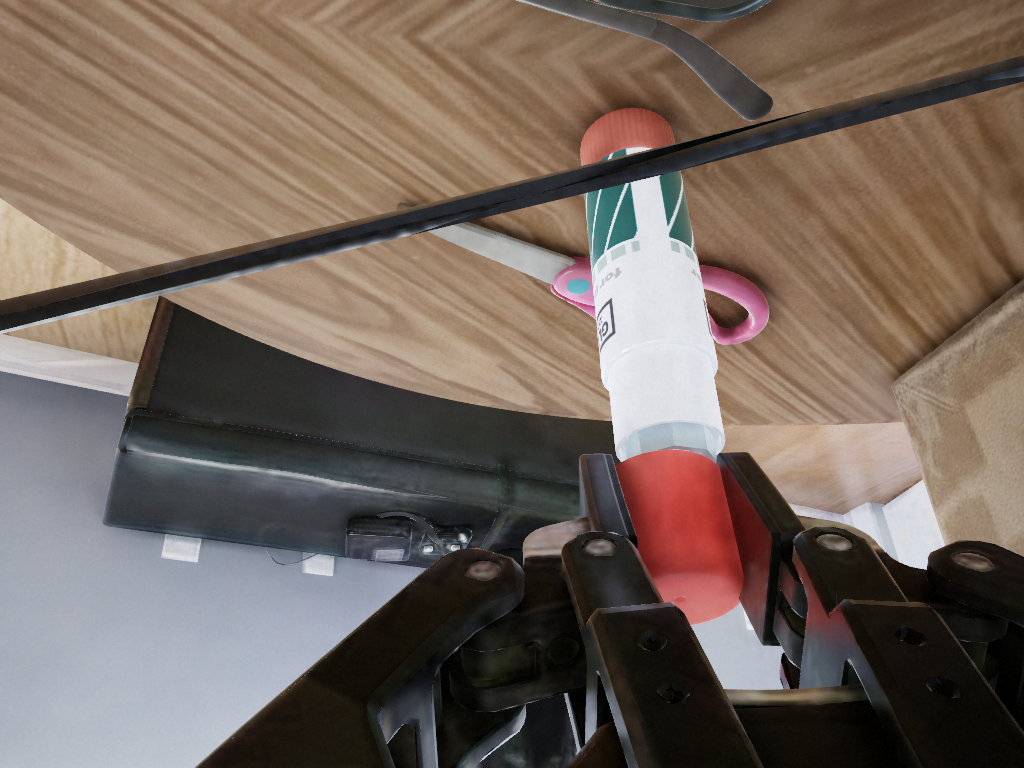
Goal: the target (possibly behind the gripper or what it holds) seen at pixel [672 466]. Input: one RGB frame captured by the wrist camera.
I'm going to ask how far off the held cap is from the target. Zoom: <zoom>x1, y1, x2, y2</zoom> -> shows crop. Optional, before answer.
<zoom>520, 340, 790, 610</zoom>
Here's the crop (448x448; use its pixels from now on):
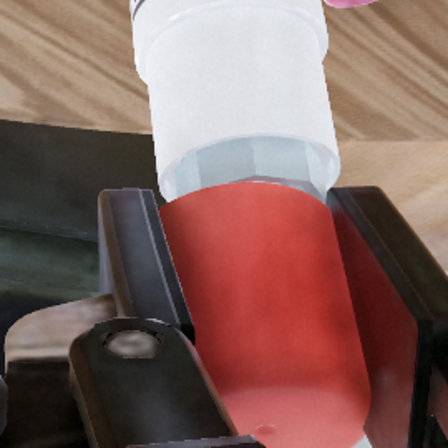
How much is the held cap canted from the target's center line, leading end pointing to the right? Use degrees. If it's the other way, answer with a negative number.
-2
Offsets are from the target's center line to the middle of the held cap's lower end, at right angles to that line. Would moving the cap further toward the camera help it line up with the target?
Yes
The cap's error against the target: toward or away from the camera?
Away
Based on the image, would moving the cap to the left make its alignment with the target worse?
Yes
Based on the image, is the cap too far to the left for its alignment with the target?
Yes
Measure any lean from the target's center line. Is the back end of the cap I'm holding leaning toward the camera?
Yes.
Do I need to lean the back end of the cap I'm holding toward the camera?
No.
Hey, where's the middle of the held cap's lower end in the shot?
[234, 242]
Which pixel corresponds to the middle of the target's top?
[253, 210]
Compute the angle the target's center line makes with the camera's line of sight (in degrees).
64 degrees
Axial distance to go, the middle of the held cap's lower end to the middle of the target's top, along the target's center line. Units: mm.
3 mm
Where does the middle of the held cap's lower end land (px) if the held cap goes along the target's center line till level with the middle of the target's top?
[231, 221]
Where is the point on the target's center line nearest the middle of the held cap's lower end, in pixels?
[256, 231]
